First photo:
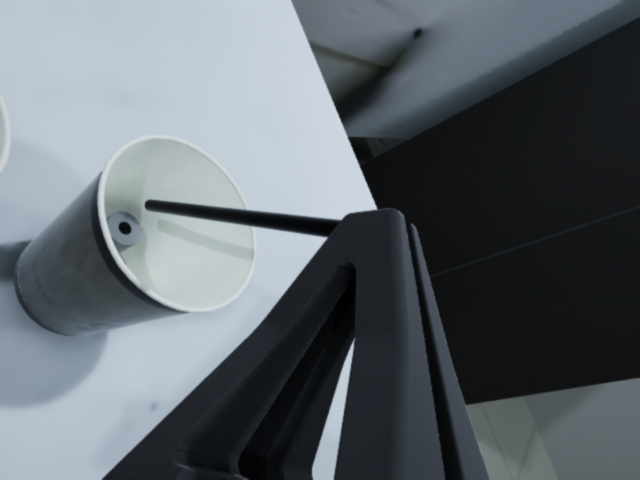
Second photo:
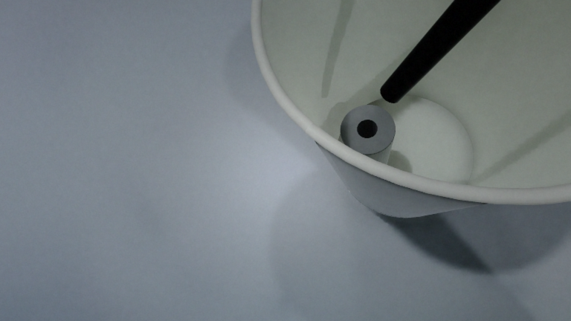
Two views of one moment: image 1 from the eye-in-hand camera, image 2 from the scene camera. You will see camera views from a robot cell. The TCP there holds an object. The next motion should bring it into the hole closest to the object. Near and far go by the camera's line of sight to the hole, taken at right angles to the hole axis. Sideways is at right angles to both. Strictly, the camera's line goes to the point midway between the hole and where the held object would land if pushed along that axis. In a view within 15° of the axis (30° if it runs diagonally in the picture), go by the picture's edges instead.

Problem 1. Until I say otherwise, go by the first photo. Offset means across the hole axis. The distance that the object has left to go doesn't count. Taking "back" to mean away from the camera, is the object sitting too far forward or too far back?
too far forward

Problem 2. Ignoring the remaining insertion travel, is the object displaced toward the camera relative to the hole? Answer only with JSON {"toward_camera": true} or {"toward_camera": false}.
{"toward_camera": true}

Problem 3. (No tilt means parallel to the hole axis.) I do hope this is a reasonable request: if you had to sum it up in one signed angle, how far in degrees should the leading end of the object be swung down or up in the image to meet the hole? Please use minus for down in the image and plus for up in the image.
-16.7°

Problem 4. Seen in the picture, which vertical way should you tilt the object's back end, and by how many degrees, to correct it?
Up, 16.7°

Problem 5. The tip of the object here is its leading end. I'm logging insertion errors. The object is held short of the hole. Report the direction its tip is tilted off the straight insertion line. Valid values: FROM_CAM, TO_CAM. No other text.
FROM_CAM

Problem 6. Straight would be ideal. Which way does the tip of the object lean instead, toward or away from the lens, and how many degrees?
Away from the lens, 22.4°
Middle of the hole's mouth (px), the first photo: (125, 228)
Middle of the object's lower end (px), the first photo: (150, 205)
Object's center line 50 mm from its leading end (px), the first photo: (217, 213)
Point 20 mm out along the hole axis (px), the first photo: (150, 211)
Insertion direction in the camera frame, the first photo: [-0.76, 0.34, 0.56]
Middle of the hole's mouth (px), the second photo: (367, 128)
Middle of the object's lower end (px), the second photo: (390, 93)
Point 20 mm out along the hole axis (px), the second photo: (367, 98)
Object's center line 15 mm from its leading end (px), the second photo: (439, 40)
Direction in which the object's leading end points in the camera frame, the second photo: [-0.21, 0.38, 0.90]
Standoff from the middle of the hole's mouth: 28.9 mm
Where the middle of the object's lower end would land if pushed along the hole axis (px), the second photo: (382, 140)
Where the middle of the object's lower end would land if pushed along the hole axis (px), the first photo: (113, 230)

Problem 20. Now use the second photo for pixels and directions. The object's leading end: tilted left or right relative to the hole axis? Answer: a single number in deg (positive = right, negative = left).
-25.3

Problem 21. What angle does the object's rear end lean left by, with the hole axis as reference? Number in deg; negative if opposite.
-25.3
